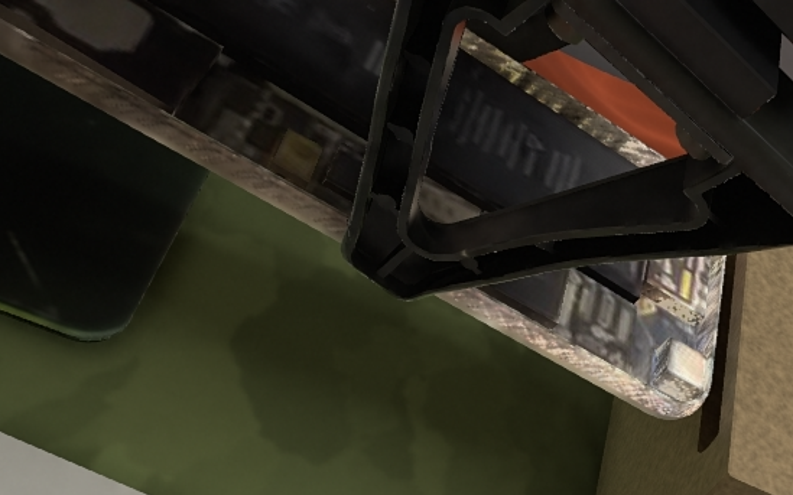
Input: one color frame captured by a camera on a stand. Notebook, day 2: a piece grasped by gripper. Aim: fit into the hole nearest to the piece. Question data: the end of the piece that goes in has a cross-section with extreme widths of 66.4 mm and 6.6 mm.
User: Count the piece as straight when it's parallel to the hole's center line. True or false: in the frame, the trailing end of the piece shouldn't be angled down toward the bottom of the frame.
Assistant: False
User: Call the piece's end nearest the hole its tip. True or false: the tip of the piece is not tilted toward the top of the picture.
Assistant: True
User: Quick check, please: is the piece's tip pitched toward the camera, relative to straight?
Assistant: No
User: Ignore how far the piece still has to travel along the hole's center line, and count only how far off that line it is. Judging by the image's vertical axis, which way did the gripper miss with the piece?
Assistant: Up
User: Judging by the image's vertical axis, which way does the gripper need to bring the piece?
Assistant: Down
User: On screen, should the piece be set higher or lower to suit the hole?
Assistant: lower
